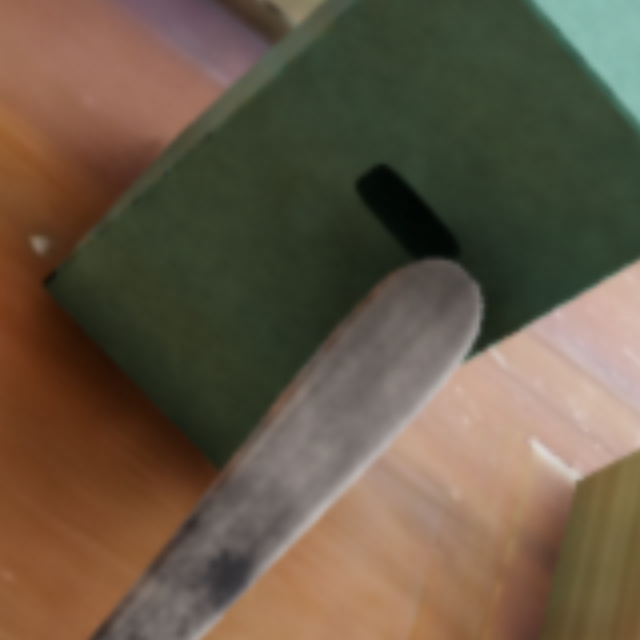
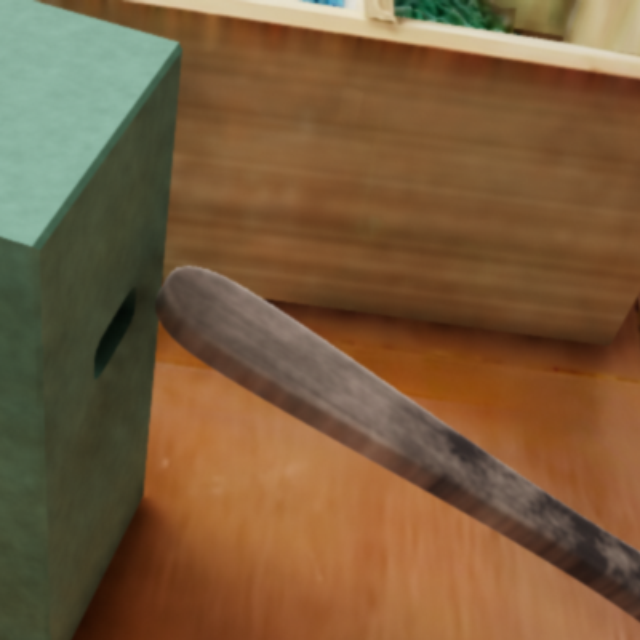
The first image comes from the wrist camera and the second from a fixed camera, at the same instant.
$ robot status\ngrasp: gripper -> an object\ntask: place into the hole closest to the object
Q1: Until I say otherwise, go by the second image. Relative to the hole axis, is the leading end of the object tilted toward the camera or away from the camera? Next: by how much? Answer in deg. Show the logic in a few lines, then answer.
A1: If it were straight, the object would be seen about 77° from end-on
It's seen about 91° from end-on
Its back end leans 91 - 77 = 14° away from the camera, so its leading end points toward the camera
=> Toward, 14 degrees

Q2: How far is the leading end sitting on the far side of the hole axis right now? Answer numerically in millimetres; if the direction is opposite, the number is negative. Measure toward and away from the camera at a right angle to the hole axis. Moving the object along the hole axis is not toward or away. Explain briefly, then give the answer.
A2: The second image: leading end at [162, 285], hole at [115, 332]
The first image: leading end at [459, 277], hole at [407, 218]
Let g be the gap along the axis, d the offset away from the second image's camera, and s the offset downward in the second image
s ≈ -7.6 mm
In the second image it looks 4.4 mm out along the axis: 0.97 g + 0.25 d + 0.01 s = 4.4
In the first image it looks 9.1 mm across the axis (right is positive): 0.56 d - 0.83 s = 9.1
Solving: g = 3.3 mm, d = 5.0 mm
=> 5.0

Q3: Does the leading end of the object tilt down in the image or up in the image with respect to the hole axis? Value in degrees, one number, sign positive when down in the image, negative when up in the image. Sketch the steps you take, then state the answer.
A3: Leading end at [162, 285]
50 mm back along its center line: [461, 473]
If it were straight, that would be at [522, 397]
The difference has a component of 92.6 px down in the image
At about 7.48 px/mm, that's 92.6 / 7.48 = 12.4 mm
Its back end leans asin(12.4 / 50) = 14° that way, so its leading end points up in the image
=> -14
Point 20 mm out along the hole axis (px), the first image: [338, 310]
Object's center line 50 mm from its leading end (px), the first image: [195, 577]
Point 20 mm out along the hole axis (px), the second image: [258, 377]
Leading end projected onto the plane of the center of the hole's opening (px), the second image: [139, 278]
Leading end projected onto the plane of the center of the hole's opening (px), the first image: [469, 262]

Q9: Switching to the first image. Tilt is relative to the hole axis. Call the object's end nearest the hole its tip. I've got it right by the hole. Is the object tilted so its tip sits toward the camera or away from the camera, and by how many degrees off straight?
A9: Tip toward the camera, 19°

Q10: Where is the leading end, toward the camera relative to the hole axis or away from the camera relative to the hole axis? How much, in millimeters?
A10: Away, 0.4 mm
